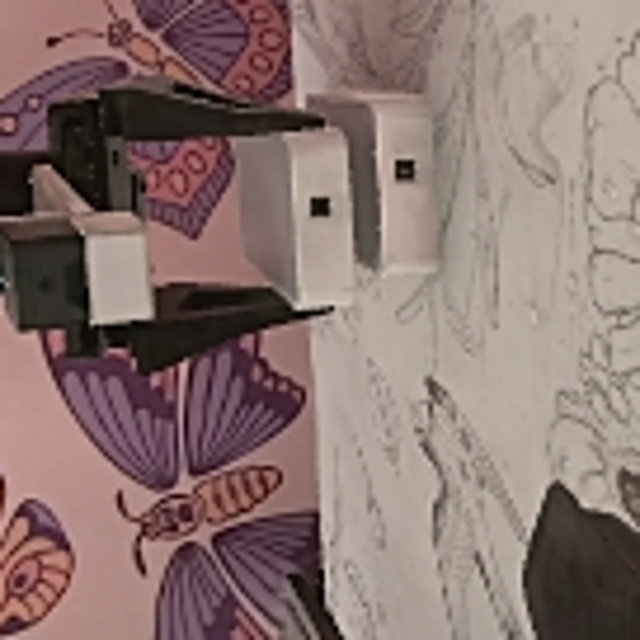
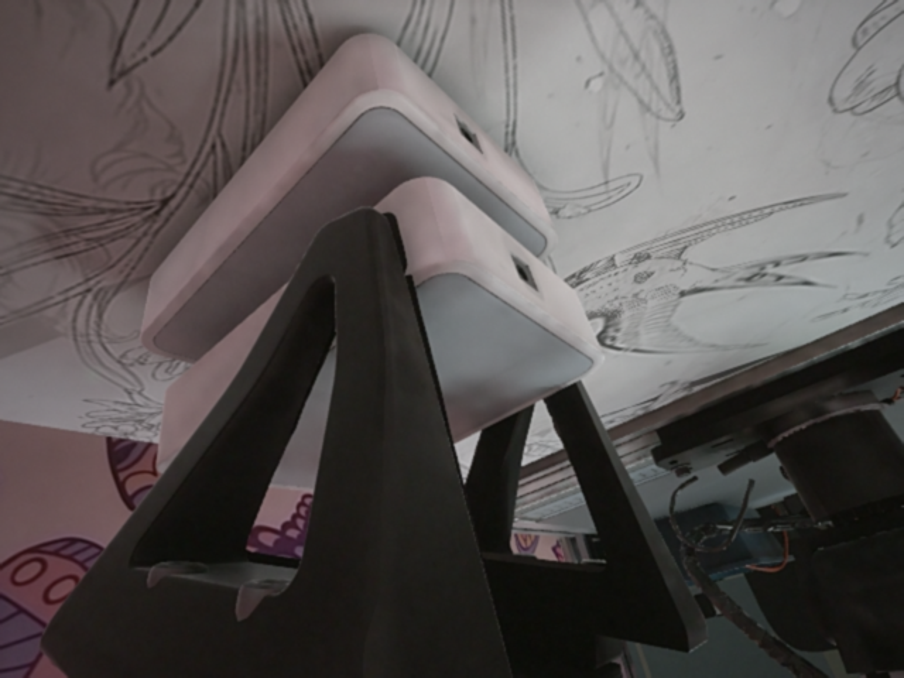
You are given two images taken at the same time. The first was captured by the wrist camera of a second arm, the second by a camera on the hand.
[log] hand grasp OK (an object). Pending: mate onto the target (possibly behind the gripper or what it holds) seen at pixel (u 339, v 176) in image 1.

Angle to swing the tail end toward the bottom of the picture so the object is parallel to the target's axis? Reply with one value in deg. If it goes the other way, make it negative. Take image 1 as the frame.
-1

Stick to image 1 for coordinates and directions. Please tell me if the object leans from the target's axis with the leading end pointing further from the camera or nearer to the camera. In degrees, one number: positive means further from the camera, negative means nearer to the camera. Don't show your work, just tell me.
+1

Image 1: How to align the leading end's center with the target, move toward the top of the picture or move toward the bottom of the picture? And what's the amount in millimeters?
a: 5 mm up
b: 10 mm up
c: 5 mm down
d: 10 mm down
b

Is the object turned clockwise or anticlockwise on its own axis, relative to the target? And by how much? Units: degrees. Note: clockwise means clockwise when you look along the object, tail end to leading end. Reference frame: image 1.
clockwise, 2°

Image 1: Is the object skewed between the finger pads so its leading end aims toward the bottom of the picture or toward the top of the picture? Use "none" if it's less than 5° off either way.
none

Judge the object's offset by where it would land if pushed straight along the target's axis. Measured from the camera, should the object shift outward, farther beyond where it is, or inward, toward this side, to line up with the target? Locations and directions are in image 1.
Inward

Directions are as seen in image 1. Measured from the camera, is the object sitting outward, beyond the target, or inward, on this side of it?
Outward
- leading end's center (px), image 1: (315, 200)
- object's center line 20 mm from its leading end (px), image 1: (268, 204)
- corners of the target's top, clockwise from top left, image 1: (302, 92), (374, 96), (386, 280), (311, 240)
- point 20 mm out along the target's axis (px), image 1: (291, 178)
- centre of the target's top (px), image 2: (348, 296)
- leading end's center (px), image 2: (371, 344)
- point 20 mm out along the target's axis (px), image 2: (355, 360)
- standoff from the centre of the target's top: 9 mm
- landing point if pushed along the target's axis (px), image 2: (368, 316)
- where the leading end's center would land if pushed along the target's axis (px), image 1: (338, 199)
